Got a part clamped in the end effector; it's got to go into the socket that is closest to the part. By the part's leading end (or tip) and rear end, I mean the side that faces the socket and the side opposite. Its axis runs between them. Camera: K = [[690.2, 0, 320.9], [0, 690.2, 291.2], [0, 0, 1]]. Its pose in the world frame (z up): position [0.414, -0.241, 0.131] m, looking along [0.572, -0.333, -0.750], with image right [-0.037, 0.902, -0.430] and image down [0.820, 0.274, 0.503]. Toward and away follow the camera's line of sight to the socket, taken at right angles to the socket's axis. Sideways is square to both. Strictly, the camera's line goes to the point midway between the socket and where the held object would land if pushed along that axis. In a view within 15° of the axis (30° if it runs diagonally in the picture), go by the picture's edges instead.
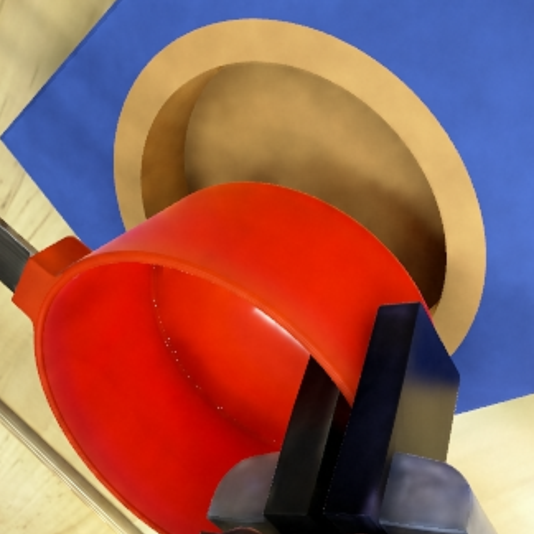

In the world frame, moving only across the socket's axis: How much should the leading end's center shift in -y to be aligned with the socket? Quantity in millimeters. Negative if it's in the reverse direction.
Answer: 5.9
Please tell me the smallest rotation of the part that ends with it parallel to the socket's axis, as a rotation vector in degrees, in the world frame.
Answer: [0, 1, 0]
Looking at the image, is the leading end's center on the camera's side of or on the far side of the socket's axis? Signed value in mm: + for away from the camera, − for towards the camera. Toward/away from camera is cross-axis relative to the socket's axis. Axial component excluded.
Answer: 11.3
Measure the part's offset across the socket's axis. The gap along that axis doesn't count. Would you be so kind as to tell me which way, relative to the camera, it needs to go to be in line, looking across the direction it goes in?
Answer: Toward the camera
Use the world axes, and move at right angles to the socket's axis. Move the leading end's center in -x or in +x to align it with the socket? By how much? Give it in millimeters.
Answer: -x, 17.7 mm
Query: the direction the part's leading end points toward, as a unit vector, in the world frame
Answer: [0.01, 0.00, -1.00]
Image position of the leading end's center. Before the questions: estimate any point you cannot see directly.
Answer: [286, 330]
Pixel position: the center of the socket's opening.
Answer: [280, 235]
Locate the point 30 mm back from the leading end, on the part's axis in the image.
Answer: [209, 418]
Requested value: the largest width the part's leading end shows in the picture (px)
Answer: 324 px
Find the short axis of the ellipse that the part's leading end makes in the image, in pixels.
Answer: 232 px
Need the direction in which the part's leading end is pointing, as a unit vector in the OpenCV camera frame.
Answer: [0.43, -0.49, 0.76]
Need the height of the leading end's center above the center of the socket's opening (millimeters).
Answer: 8.4 mm
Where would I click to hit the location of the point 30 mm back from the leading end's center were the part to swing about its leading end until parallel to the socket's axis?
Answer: [209, 420]
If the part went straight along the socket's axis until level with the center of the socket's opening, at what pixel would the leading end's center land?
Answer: [303, 310]
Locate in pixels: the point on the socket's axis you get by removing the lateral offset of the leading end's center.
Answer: [261, 254]
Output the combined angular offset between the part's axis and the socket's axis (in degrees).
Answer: 1 deg
